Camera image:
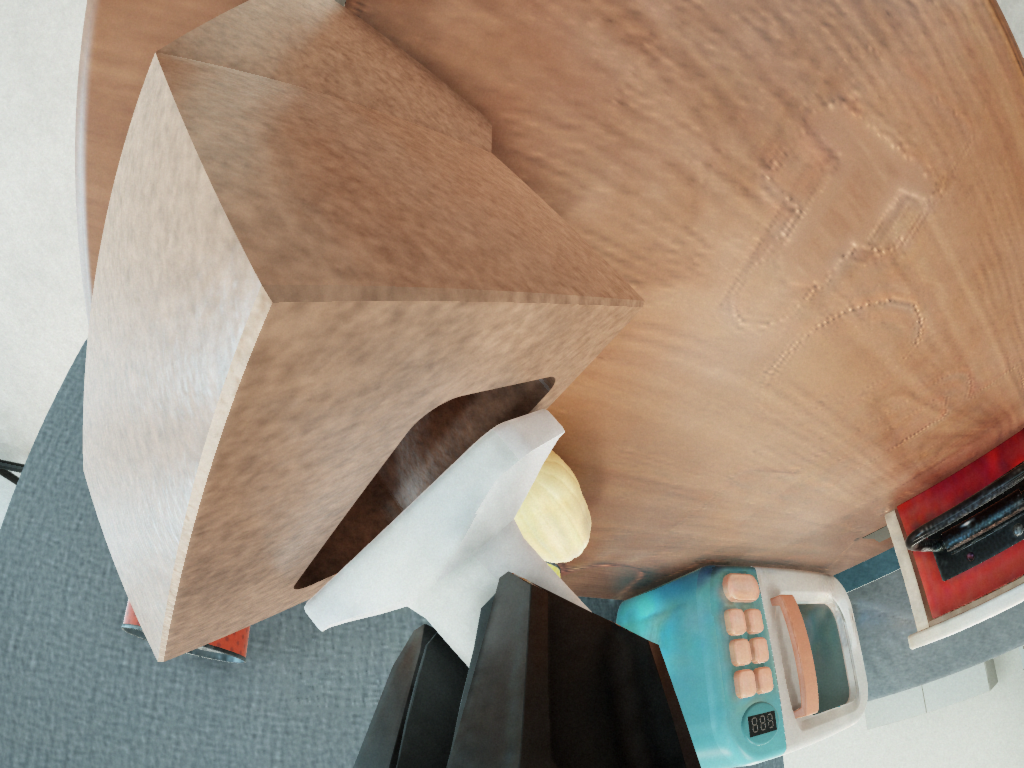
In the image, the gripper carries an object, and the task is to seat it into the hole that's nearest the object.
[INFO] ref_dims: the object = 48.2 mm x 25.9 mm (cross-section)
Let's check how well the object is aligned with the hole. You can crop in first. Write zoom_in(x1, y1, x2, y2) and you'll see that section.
zoom_in(240, 280, 670, 710)
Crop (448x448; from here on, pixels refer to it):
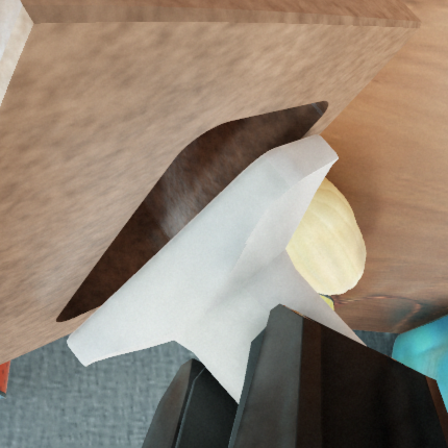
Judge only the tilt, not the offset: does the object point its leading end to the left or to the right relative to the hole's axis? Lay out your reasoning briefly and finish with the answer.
Leading end at (187, 242)
10 mm back along its center line: (229, 293)
If it were straight, that would be at (225, 296)
The difference has a component of 4.9 px to the right
At about 6.69 px/mm, that's 4.9 / 6.69 = 0.7 mm
Its tail end leans asin(0.7 / 10) = 4° that way, so its leading end points to the left
So: left
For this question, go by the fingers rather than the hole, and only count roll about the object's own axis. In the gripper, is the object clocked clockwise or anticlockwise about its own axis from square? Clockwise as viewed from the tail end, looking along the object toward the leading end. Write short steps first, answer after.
Across its leading end, its midline runs from (103, 319) to (299, 136)
Square in the fingers, that would run from (127, 303) to (278, 146)
So it's rolled about 16° clockwise
So: clockwise
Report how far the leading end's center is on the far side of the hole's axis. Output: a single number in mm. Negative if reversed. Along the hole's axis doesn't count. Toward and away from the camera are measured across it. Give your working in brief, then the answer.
Leading end at (187, 242), hole at (181, 224)
Gap along the axis ≈ 2.7 mm
Pushed straight in, it lands at (177, 227)
Its miss has a component of 0.2 px further from the camera
Scale that way ≈ 1.57 px/mm
Offset = 0.2 / 1.57 = 0.1 mm
So: 0.1
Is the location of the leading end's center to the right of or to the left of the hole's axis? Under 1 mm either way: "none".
none
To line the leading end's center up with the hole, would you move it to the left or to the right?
right
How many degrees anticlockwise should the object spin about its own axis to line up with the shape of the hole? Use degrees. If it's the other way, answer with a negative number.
14
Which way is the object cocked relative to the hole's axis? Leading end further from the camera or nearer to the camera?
nearer
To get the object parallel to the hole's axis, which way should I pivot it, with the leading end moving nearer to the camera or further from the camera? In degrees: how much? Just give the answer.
further, 5°
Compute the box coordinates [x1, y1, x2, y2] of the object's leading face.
[55, 129, 323, 347]
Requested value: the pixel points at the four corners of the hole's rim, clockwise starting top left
(198, 127), (339, 97), (173, 272), (49, 328)
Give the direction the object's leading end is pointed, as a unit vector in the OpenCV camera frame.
[-0.65, -0.74, 0.19]
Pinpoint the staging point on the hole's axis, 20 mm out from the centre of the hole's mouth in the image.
(259, 332)
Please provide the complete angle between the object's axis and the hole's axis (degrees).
7°
